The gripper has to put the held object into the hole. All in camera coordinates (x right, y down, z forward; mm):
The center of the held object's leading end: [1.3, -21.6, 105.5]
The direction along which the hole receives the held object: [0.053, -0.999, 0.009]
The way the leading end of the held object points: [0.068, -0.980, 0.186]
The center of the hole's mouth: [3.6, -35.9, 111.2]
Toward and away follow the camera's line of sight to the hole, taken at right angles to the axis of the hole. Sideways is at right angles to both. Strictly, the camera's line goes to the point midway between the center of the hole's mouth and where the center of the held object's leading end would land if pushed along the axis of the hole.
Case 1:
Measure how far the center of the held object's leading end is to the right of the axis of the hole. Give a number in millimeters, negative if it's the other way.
-2
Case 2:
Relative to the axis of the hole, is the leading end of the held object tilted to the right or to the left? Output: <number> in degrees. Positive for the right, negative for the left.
1
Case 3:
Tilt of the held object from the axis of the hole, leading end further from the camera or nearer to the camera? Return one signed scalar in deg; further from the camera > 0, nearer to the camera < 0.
10
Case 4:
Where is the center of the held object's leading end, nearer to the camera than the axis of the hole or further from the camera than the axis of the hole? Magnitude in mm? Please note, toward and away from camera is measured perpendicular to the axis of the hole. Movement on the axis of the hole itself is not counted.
Nearer, 6 mm
